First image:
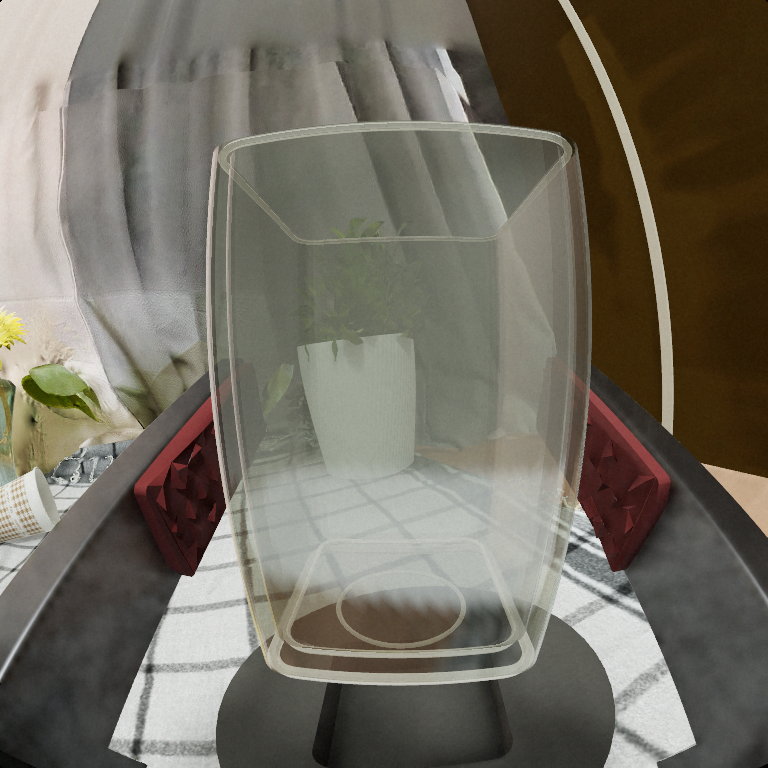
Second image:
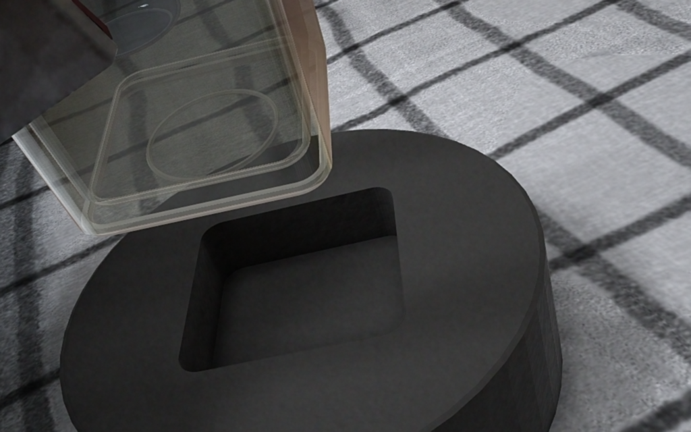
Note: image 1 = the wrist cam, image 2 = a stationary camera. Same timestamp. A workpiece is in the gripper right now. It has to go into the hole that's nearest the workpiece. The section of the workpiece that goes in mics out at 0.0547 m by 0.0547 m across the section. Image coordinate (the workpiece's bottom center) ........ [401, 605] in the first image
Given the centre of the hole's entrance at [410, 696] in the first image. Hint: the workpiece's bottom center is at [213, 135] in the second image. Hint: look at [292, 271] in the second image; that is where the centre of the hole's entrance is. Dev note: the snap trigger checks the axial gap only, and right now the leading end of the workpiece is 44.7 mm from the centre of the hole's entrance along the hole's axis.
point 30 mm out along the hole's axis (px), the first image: [402, 635]
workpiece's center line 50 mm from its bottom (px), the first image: [400, 401]
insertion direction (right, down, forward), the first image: [0.12, 0.99, 0.10]
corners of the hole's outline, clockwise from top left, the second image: [203, 226], [391, 183], [406, 329], [174, 376]
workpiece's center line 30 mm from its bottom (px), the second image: [160, 19]
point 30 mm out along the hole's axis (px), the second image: [253, 179]
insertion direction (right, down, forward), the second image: [0.26, 0.75, 0.60]
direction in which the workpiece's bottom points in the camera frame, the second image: [0.24, 0.69, 0.68]
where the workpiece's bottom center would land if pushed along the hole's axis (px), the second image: [277, 277]
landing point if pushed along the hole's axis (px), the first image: [414, 705]
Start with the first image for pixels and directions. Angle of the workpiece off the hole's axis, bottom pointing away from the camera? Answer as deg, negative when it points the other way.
-1
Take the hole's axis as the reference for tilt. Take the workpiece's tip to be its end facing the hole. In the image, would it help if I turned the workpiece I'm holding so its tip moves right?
Yes
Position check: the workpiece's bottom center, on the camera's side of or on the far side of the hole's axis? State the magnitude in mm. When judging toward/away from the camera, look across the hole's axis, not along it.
camera's side, 4 mm
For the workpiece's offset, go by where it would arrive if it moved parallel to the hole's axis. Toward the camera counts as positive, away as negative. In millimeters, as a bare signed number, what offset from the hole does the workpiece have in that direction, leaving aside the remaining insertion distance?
4
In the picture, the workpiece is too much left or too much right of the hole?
Too much right
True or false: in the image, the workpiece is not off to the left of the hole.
True
